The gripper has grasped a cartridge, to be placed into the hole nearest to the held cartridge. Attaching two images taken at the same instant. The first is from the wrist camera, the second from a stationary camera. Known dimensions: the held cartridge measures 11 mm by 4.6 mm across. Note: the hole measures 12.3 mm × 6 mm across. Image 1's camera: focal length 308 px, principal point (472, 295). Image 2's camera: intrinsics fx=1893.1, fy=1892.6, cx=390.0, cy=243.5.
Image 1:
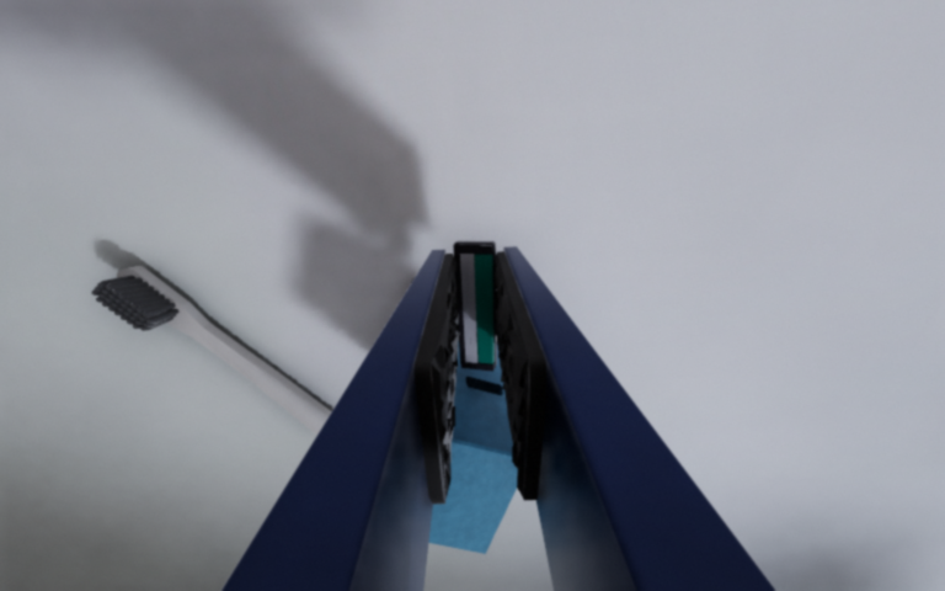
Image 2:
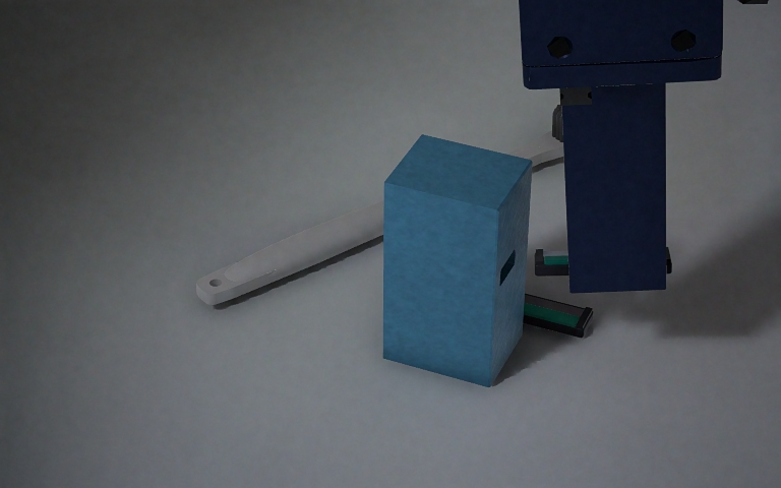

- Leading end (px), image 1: (478, 366)
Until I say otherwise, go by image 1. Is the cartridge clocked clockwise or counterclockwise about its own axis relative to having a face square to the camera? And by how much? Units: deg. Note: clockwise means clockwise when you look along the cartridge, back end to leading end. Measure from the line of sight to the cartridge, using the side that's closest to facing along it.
13° clockwise
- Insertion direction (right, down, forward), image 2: [-0.92, -0.24, 0.32]
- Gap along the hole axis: 6.5 mm
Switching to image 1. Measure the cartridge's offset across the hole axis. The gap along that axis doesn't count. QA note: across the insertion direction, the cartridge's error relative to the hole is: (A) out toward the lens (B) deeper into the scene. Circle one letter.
A
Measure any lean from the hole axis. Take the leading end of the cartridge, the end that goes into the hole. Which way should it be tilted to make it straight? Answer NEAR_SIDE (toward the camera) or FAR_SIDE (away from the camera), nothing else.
NEAR_SIDE
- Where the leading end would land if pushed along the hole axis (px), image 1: (471, 383)
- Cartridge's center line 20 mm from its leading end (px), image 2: (605, 261)
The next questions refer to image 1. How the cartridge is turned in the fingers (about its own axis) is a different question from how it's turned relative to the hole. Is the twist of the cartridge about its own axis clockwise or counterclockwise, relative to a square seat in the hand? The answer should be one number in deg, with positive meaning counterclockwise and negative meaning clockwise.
-14
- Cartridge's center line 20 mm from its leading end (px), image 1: (476, 306)
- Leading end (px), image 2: (534, 262)
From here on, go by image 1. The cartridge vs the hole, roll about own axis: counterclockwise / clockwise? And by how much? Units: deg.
15° clockwise
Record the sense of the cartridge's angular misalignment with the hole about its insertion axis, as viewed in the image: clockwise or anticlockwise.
clockwise
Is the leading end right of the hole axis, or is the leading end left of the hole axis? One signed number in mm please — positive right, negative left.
-3.9
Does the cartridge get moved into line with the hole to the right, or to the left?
right
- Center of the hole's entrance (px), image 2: (507, 267)
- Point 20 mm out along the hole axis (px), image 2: (574, 284)
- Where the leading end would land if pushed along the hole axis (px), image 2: (512, 257)
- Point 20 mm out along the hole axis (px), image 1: (505, 330)
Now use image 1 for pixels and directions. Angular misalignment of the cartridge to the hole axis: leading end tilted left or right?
Right
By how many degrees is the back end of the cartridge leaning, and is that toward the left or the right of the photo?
19°, toward the left.
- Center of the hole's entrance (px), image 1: (484, 385)
